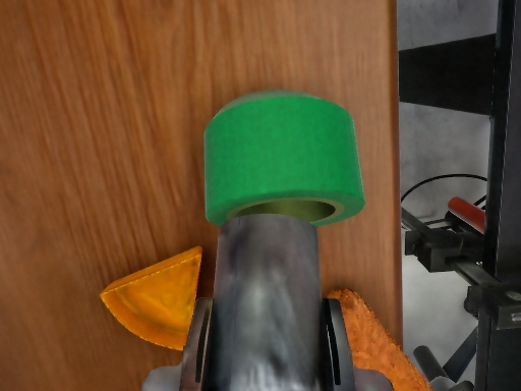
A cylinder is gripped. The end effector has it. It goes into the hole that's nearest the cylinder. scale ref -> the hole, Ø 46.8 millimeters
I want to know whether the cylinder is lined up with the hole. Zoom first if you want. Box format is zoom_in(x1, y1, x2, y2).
zoom_in(110, 101, 400, 391)
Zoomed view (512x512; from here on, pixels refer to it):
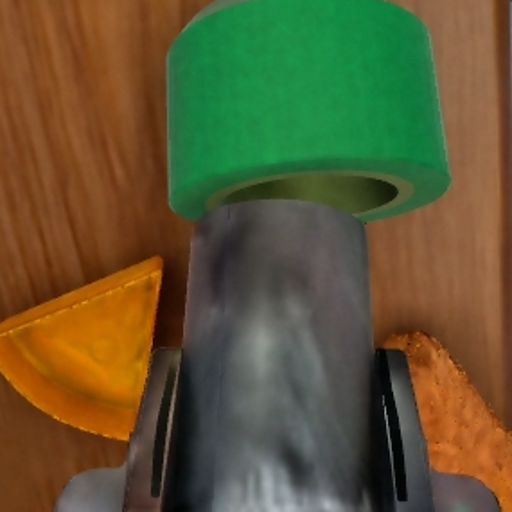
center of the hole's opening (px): (308, 200)
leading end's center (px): (279, 236)
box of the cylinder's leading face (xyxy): [192, 198, 367, 266]
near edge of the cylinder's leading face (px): (276, 198)
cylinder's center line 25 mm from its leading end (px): (277, 338)
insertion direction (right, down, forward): [-0.06, -0.95, 0.30]
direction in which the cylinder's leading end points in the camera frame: [0.03, -0.88, 0.47]
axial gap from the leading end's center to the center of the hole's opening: 11.4 mm
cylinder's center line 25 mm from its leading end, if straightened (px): (286, 341)
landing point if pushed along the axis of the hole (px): (276, 191)
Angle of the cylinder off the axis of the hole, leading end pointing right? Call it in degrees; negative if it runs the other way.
+4
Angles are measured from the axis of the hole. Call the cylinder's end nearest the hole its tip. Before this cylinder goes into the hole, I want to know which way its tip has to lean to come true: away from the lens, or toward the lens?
Toward the lens
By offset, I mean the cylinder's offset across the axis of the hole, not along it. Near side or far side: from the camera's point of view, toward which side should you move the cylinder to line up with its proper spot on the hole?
Far side
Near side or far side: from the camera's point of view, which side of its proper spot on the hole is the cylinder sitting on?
Near side
